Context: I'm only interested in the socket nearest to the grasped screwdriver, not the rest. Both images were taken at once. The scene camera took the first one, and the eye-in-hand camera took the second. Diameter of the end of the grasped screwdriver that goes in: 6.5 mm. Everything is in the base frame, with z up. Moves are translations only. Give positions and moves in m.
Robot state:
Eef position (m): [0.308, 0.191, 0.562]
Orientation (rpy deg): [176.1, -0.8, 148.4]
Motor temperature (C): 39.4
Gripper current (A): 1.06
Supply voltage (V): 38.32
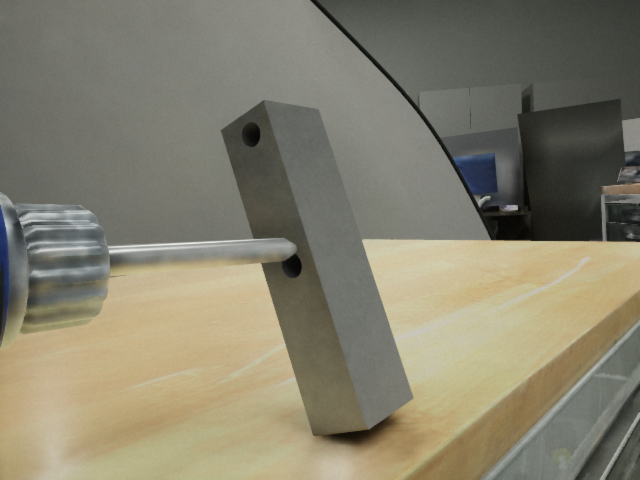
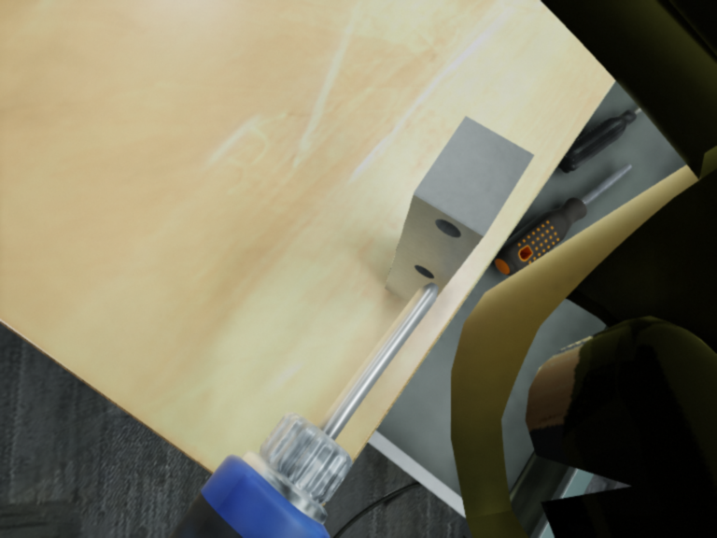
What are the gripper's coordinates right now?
[0.308, 0.191, 0.562]
